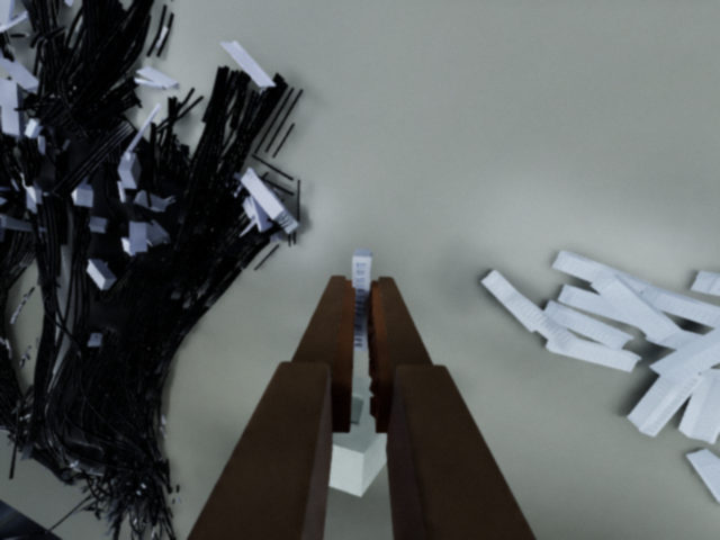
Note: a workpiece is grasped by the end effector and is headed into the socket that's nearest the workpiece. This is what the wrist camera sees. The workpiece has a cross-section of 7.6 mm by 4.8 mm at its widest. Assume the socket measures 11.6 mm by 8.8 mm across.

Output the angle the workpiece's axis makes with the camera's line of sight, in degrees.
48°

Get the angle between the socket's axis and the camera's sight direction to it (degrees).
33°

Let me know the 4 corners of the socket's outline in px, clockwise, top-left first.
[344, 391], [365, 396], [358, 425], [335, 418]

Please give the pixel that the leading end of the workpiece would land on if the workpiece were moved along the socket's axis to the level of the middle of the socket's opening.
[357, 408]

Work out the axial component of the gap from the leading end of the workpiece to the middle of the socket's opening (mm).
33.0 mm

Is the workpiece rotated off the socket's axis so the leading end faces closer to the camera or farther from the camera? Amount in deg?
Closer, 1°

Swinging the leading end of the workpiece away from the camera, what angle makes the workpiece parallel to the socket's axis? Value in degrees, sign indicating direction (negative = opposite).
+1

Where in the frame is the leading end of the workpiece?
[360, 343]

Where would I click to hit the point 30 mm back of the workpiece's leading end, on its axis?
[363, 255]

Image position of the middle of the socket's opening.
[351, 406]

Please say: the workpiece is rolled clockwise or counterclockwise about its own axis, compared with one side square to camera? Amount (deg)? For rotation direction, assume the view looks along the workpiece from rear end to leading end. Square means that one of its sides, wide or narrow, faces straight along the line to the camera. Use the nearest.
Clockwise, 5°

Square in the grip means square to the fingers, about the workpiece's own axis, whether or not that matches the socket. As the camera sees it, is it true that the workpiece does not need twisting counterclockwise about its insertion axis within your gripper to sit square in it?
No
